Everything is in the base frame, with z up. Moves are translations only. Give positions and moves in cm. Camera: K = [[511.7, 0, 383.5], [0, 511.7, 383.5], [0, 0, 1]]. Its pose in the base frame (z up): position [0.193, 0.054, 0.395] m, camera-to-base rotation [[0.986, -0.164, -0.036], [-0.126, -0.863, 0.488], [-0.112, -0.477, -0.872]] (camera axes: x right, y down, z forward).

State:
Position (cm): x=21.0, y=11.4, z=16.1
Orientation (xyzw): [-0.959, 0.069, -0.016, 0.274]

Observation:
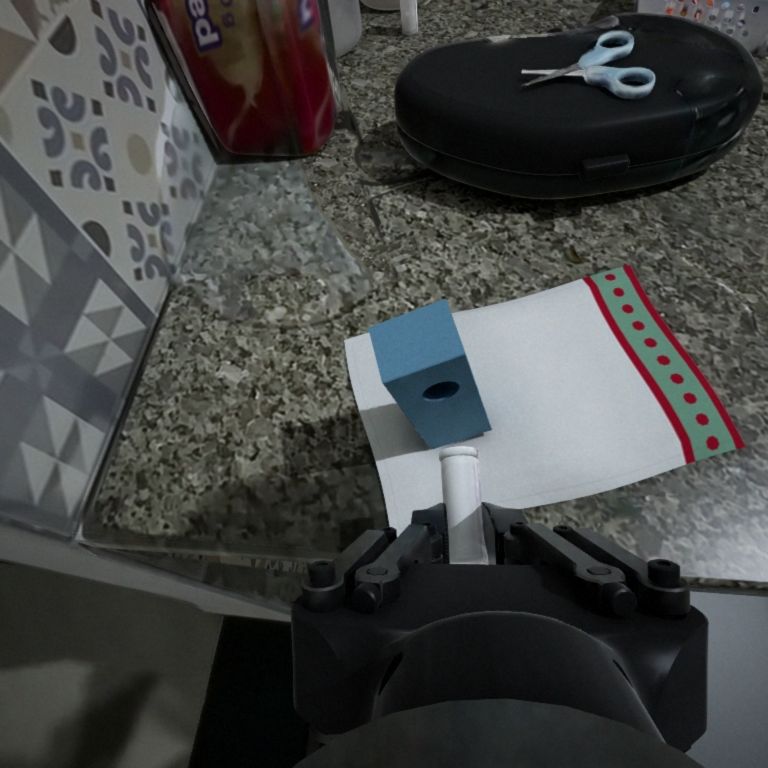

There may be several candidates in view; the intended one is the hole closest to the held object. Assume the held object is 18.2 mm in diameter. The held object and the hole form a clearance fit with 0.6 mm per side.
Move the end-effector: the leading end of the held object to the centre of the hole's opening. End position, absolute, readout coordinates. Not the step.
x=20.8, y=15.0, z=15.5
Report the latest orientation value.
[-0.959, 0.069, -0.016, 0.274]
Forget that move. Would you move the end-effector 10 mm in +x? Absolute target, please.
x=22.0, y=11.4, z=16.1
